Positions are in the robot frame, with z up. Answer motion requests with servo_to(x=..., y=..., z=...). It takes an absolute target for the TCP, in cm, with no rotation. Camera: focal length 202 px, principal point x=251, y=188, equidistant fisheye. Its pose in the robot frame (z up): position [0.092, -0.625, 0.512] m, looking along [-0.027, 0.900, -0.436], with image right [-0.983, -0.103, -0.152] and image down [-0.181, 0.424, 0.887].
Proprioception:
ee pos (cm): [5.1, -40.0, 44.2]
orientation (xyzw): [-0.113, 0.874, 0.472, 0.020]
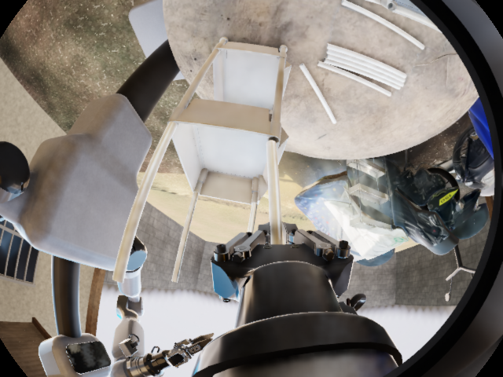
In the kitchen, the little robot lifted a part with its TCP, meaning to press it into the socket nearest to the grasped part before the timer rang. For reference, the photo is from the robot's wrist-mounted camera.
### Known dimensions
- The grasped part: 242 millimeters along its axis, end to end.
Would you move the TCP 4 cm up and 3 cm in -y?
servo_to(x=5.1, y=-43.0, z=48.2)
